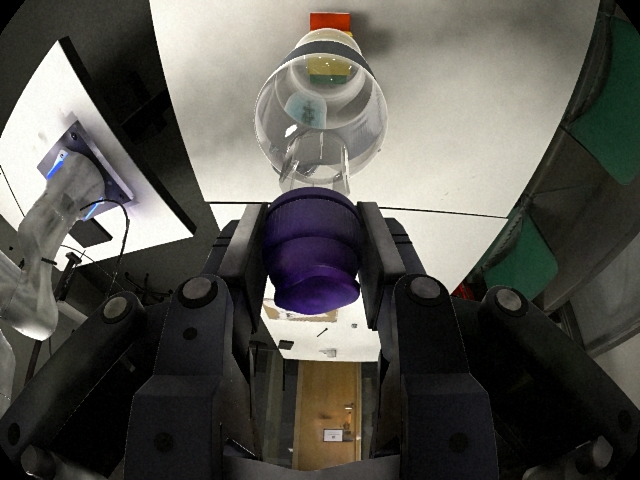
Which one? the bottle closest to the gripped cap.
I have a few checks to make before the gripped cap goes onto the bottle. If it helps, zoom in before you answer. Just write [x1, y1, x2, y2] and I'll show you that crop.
[160, 120, 410, 370]
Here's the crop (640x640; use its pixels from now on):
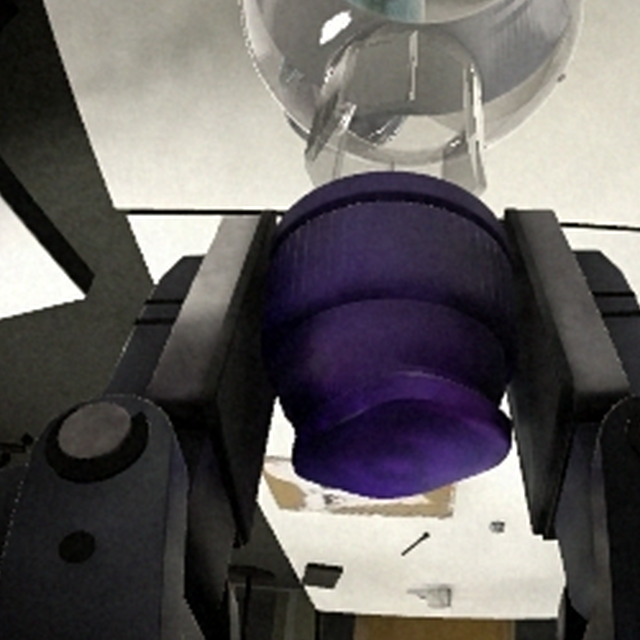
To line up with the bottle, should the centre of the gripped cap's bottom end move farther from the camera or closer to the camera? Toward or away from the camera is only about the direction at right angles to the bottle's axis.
Closer
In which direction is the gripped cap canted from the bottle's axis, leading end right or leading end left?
Left
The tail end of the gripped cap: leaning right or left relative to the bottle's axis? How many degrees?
Right, 3.9°
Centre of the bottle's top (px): x=396, y=175
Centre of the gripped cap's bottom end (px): x=390, y=264
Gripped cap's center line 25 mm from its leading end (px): x=391, y=432
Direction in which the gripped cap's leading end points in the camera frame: [-0.03, -0.78, 0.63]
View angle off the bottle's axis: 40.3°
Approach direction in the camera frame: [0.04, -0.78, 0.62]
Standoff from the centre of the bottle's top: 14.9 mm
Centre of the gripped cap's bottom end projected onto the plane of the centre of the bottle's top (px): x=396, y=189
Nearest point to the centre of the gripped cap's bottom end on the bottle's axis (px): x=389, y=250
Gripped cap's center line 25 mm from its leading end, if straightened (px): x=376, y=433
